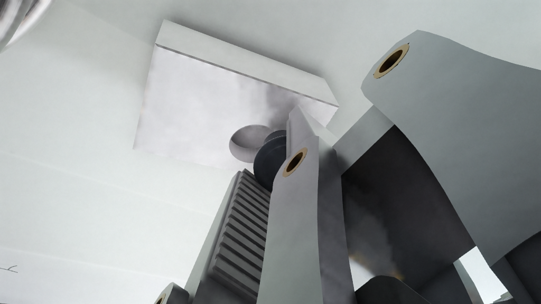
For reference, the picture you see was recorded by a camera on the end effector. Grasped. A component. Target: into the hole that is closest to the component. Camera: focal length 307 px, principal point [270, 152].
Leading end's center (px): [281, 147]
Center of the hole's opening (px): [254, 144]
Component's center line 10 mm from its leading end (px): [284, 159]
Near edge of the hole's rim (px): [249, 125]
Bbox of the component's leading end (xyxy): [262, 129, 301, 164]
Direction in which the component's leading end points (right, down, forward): [-0.08, -0.46, 0.88]
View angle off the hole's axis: 40.3°
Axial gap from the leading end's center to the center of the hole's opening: 5 mm
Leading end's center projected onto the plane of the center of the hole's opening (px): [279, 139]

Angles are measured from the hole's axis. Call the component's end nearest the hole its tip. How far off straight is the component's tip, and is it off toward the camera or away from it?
14.2°, away from the camera

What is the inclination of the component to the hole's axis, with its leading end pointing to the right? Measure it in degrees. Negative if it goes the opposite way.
0.7
